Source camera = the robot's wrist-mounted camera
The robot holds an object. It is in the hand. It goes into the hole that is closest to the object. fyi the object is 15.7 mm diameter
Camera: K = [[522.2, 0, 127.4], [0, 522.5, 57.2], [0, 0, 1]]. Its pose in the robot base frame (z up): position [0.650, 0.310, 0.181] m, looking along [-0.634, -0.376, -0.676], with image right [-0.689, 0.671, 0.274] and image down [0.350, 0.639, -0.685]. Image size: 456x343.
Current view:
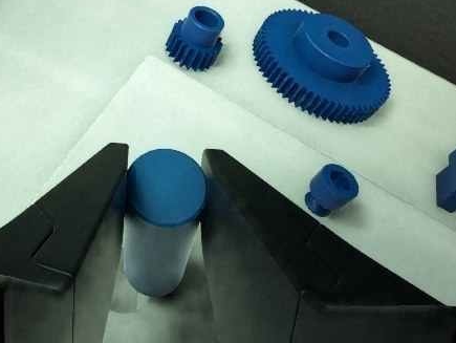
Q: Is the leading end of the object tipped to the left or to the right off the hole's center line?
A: Right

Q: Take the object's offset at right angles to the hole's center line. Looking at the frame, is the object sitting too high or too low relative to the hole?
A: Too high

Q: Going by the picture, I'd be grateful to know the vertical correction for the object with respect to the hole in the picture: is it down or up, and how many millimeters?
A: Down, 3 mm

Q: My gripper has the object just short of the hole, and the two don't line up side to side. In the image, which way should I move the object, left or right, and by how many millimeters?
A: Left, 8 mm

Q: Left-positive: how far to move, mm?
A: 8 mm

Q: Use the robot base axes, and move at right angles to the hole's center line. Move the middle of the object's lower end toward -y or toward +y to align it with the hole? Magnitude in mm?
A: -y, 3 mm

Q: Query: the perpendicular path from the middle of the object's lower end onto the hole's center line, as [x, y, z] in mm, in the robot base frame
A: [7.7, -3.4, 0.0]

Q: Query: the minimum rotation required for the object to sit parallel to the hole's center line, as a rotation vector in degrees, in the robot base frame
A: [-5, -16, 0]

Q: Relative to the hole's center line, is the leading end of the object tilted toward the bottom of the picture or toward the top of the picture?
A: Up
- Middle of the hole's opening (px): x=121, y=277
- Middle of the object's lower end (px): x=153, y=265
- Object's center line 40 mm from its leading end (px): x=163, y=204
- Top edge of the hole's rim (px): x=121, y=246
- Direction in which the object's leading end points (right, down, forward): [-0.01, 0.62, 0.79]
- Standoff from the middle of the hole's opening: 3 mm
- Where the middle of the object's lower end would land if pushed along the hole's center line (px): x=150, y=269
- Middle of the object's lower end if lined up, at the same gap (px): x=124, y=273
